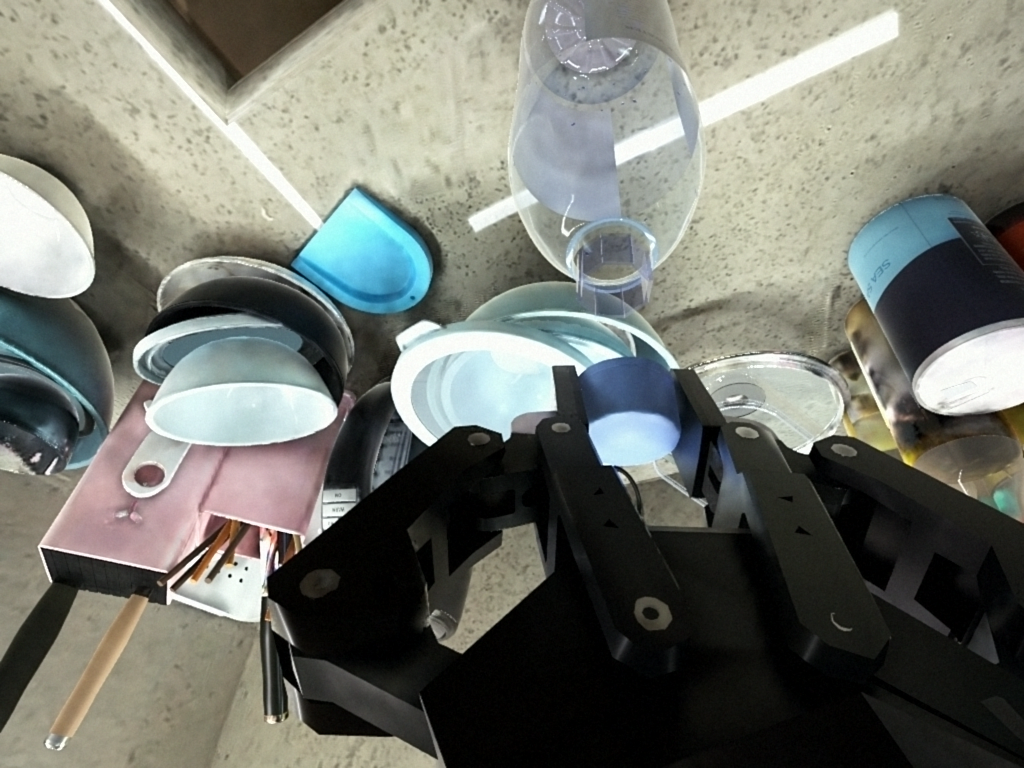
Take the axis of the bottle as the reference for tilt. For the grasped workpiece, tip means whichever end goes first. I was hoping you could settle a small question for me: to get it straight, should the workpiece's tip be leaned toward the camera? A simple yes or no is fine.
No
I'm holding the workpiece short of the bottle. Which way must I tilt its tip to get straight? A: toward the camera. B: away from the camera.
B
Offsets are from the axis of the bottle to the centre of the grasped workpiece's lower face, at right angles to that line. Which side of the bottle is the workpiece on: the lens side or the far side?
the far side
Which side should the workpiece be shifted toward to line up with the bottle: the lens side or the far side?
the lens side
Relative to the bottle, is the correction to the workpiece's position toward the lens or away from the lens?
Toward the lens
